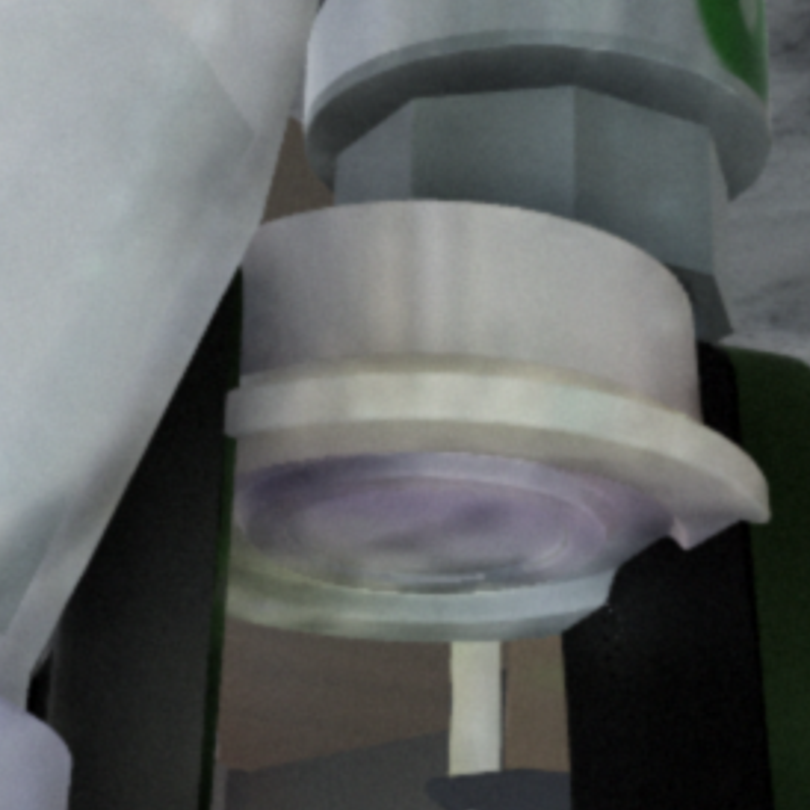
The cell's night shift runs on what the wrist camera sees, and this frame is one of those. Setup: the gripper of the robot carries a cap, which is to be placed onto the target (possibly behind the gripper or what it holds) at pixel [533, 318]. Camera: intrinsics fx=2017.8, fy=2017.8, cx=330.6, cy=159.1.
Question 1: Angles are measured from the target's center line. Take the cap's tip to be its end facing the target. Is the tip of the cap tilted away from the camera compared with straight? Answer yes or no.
yes
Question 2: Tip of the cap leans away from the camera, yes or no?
Yes
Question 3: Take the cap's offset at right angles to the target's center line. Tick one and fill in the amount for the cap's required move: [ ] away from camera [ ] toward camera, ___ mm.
Away from camera, 7.1 mm
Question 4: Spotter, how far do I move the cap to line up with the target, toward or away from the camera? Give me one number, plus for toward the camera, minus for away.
-7.1 mm
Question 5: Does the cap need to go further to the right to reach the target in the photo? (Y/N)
Y
